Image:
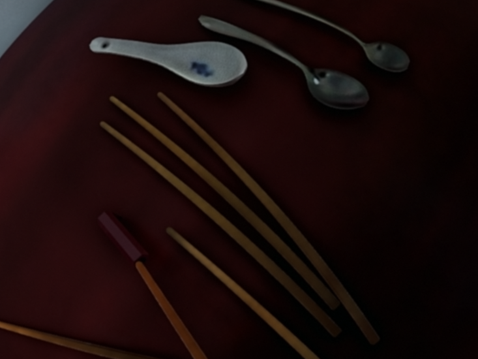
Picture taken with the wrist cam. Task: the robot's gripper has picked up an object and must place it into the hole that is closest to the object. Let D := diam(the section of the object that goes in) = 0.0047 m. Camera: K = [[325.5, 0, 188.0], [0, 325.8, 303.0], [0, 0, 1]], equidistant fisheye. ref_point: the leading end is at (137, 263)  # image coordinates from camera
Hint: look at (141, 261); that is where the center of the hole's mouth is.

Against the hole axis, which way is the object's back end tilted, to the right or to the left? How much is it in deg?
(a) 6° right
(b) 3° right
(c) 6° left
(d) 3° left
c
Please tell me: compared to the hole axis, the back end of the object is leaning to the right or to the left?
left
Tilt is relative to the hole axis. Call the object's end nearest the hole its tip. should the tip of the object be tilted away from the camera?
no
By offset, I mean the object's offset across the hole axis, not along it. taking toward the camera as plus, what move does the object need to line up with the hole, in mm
-4.4 mm
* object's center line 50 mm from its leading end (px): (178, 325)
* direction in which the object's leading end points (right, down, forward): [-0.51, -0.73, 0.46]
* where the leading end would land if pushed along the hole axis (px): (136, 260)
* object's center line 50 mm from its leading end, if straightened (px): (188, 322)
